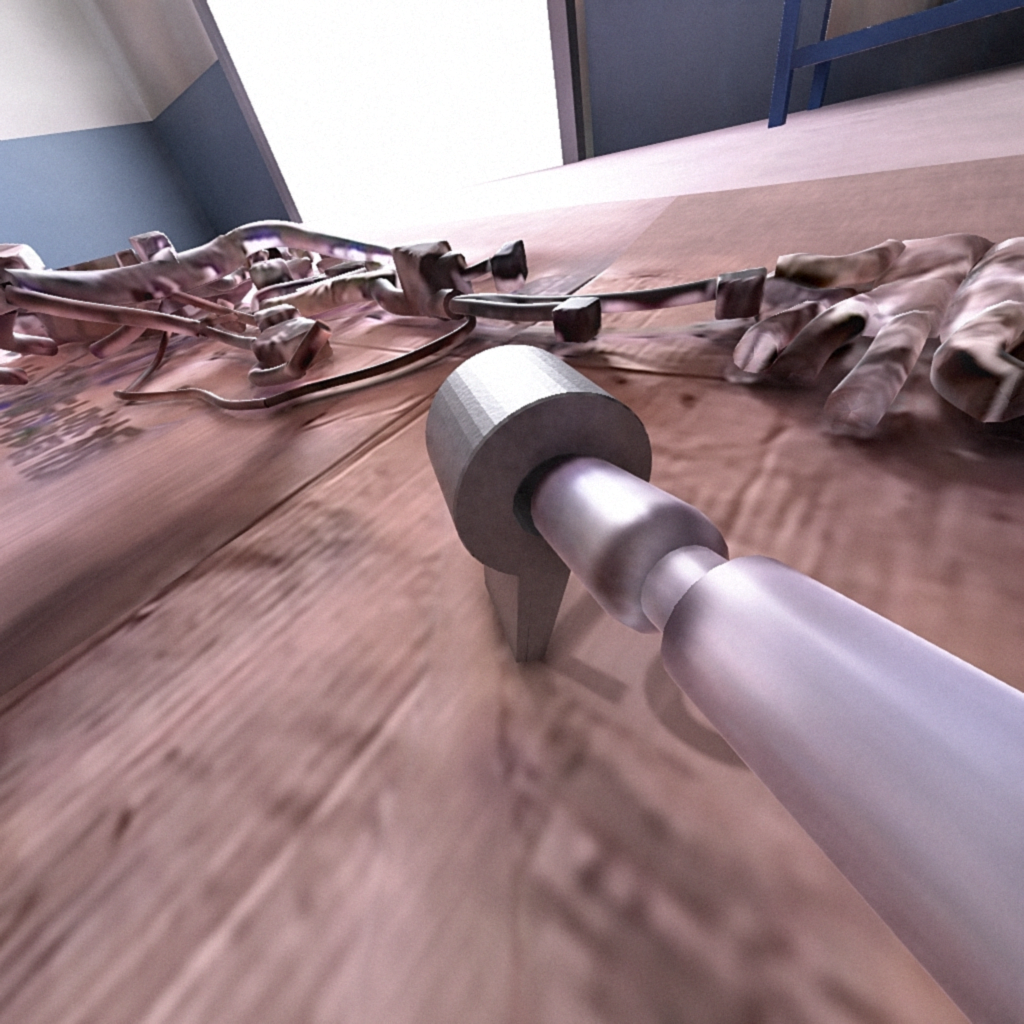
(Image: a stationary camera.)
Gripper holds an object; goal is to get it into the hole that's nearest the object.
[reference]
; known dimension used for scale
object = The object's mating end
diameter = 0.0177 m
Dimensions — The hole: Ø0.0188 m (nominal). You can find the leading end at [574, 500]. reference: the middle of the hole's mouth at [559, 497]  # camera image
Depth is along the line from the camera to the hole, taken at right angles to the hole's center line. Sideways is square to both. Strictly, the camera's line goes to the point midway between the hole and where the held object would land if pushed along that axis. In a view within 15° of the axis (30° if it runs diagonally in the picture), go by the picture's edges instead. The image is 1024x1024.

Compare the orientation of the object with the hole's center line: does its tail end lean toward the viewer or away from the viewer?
toward
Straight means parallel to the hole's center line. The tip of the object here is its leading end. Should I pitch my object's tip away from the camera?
No.
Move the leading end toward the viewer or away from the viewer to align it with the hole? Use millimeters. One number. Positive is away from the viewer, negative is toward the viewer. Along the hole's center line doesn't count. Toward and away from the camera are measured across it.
0
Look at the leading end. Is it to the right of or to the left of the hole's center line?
right
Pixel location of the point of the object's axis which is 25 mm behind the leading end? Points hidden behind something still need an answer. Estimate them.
[649, 561]
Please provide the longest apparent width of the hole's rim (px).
99
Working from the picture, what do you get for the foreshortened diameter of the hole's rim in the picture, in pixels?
73
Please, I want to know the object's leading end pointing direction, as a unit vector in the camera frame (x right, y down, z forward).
[-0.26, -0.35, 0.90]
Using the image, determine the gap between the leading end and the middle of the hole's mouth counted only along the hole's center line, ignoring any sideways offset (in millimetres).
3
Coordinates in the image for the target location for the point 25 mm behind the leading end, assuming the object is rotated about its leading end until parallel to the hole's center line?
[652, 595]
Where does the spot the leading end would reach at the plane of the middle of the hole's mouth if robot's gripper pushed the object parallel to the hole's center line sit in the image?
[567, 490]
